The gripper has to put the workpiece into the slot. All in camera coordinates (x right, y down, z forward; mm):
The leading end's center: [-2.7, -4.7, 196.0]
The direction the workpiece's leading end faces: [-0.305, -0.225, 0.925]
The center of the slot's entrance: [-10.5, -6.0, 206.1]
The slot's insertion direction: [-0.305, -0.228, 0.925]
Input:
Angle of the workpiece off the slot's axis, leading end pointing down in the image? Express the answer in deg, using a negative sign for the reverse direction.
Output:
0
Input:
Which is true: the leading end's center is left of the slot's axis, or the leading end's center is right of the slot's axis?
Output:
right
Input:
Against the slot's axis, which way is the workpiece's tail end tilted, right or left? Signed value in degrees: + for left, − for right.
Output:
0
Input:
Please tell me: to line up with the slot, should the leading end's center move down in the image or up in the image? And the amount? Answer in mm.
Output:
1 mm down
